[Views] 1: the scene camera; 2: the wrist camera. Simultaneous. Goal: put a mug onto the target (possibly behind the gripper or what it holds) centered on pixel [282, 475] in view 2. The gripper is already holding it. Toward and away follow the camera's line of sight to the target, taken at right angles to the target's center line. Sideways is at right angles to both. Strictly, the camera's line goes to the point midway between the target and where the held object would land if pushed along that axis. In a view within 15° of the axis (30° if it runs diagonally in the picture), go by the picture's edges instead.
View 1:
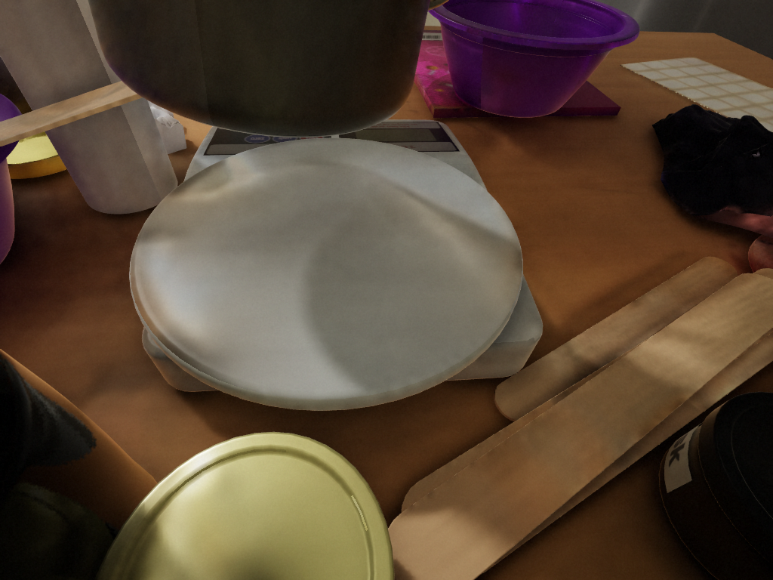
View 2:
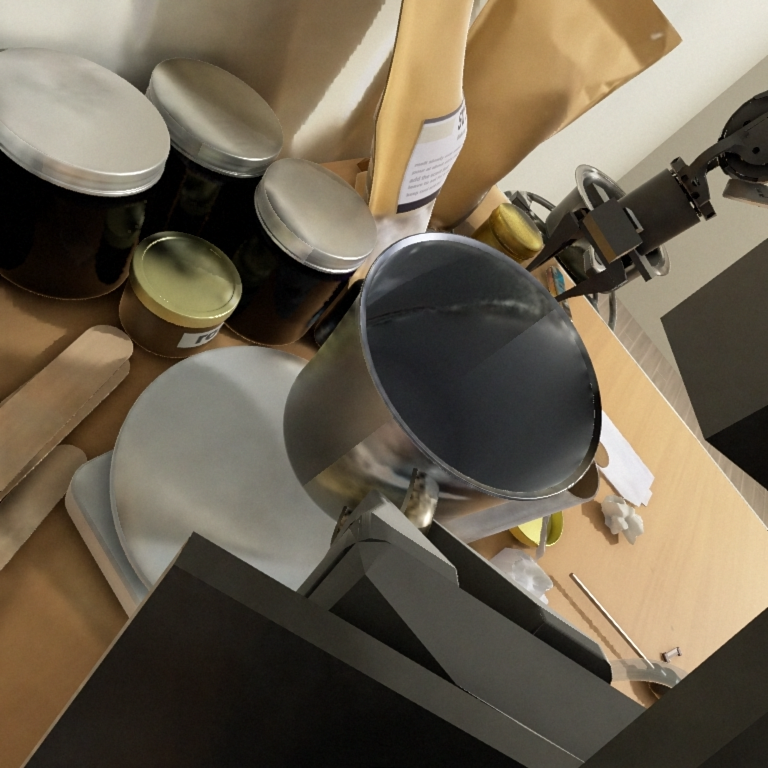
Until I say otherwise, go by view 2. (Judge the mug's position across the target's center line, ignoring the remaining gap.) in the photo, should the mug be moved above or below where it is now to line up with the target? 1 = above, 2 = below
1

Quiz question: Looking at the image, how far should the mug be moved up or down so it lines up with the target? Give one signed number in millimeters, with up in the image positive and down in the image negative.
+12.8 mm

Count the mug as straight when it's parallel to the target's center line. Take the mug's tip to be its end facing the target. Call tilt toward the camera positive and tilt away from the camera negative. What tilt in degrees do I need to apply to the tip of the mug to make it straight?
+7°

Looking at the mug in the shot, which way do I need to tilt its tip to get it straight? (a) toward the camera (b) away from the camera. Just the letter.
a

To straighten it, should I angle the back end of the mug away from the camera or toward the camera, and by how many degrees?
Away from the camera, 7 degrees

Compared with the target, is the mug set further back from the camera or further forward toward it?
Further back

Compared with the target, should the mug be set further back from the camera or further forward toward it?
Further forward
